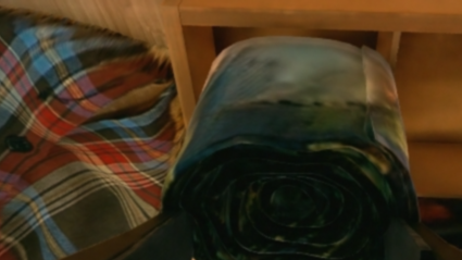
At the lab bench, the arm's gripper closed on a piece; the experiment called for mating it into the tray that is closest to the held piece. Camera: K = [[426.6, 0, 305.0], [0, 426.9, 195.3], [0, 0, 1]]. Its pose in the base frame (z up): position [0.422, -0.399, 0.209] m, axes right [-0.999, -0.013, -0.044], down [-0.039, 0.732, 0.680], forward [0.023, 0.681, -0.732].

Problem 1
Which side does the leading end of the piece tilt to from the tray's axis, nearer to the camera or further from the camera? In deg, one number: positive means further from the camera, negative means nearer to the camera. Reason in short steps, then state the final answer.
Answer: If it were straight, the piece would be seen about 33° from end-on
It's seen about 37° from end-on
Its rear end leans 37 - 33 = 4° further from the camera, so its leading end points nearer to the camera
Answer: -4
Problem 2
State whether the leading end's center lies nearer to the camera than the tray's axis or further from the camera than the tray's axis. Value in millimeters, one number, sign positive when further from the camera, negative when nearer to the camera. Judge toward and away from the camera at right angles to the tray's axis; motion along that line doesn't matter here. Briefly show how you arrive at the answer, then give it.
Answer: Leading end at [301, 123], tray at [288, 119]
Gap along the axis ≈ 4.4 mm
Pushed straight in, it lands at [302, 117]
Its miss has a component of 3.3 px nearer to the camera
Scale that way ≈ 1.93 px/mm
Offset = 3.3 / 1.93 = 1.7 mm
Answer: -1.7
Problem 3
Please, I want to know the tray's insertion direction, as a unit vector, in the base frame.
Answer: [0.00, 0.00, -1.00]
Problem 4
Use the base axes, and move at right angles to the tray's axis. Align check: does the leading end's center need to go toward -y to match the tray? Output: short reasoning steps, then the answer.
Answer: Move to the right ≈ -5.7 mm, along [-1.00, 0.10, 0.00]
Move further from the camera ≈ 1.7 mm, along [0.10, 1.00, 0.00]
y: -5.7 × 0.1 + 1.7 × 1.0 = 1.1 mm
Answer: no
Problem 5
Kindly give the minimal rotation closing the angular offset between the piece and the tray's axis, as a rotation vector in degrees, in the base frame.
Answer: [4, 0, 0]
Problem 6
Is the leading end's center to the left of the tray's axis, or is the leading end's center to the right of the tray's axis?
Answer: right
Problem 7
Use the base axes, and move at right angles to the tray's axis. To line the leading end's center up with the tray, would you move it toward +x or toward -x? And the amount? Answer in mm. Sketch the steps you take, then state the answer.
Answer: Move to the right ≈ -5.7 mm, along [-1.00, 0.10, 0.00]
Move further from the camera ≈ 1.7 mm, along [0.10, 1.00, 0.00]
x: -5.7 × -1.0 + 1.7 × 0.1 = 5.9 mm
Answer: +x, 5.9 mm
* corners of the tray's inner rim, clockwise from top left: [181, 23], [395, 30], [369, 191], [210, 185]
